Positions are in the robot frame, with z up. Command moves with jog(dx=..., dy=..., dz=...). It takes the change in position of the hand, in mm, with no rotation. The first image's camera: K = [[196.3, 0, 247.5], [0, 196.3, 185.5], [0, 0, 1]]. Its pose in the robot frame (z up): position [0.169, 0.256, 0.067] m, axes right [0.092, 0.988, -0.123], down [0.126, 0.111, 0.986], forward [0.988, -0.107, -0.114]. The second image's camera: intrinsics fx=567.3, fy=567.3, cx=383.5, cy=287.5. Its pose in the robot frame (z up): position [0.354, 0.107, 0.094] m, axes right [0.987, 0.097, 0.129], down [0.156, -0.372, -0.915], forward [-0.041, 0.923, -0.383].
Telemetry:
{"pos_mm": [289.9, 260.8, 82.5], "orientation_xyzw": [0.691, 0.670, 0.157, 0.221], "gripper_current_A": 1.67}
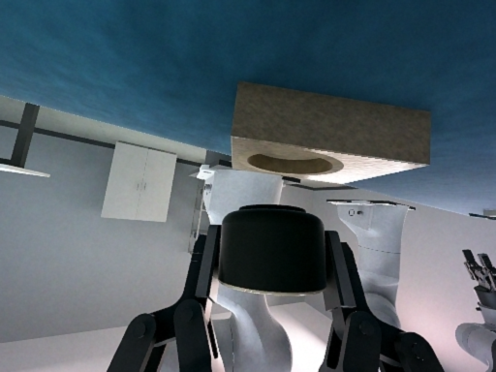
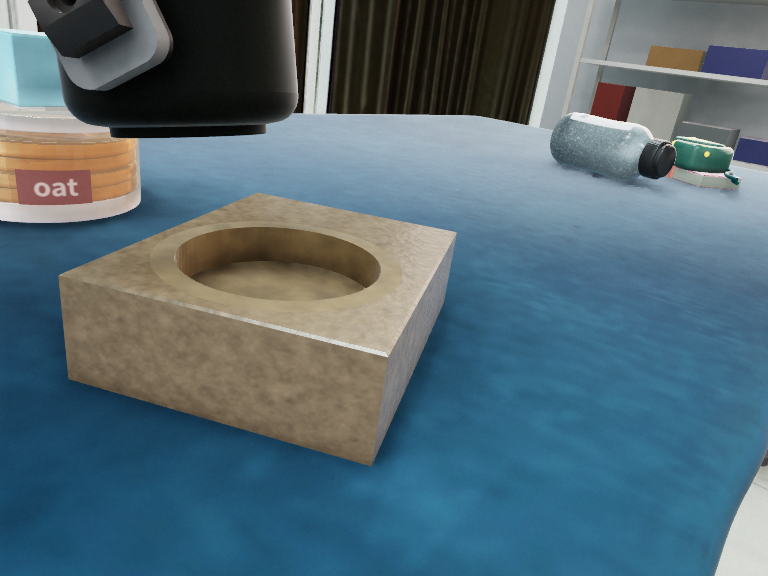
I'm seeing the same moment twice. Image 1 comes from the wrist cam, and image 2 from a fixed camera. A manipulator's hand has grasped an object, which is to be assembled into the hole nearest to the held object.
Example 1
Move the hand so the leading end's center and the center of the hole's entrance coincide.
jog(dx=24.6, dy=9.0, dz=-34.8)
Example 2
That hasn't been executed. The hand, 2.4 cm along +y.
jog(dx=0.0, dy=24.0, dz=0.0)
